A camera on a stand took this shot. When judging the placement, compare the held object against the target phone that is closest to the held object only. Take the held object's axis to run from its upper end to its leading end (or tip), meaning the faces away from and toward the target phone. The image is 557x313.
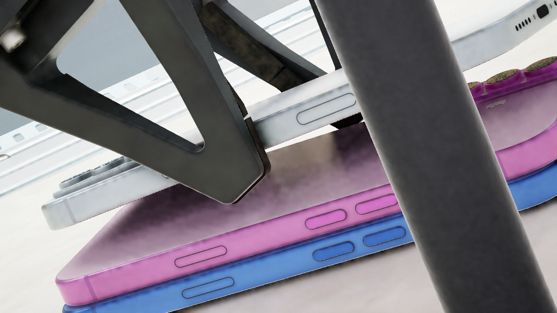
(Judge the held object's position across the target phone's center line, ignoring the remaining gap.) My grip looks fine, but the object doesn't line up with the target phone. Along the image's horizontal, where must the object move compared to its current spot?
To the left of it.
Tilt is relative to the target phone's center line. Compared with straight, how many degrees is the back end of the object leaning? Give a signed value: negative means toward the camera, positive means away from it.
+8.3°
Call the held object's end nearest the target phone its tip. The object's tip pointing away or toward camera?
toward
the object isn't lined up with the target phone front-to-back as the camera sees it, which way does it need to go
forward, toward the camera
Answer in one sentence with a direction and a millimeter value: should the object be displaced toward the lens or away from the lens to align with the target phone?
It should be displaced 5 mm toward the lens.
